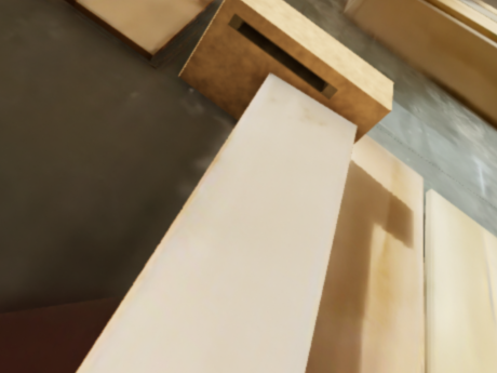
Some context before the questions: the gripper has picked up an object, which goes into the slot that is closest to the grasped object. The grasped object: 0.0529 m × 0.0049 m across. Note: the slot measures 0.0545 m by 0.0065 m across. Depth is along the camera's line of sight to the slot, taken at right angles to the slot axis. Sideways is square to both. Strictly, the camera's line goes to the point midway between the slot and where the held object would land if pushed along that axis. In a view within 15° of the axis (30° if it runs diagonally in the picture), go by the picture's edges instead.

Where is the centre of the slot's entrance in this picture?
x=282, y=56
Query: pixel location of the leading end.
x=311, y=101
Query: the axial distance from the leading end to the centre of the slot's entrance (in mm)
1.7
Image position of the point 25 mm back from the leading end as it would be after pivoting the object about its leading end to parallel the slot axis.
x=300, y=128
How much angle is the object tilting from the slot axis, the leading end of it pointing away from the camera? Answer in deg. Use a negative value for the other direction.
1
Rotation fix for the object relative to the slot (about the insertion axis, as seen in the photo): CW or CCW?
CW
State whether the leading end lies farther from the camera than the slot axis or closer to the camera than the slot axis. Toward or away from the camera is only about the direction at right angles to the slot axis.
Farther
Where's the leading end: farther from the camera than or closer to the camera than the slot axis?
Farther
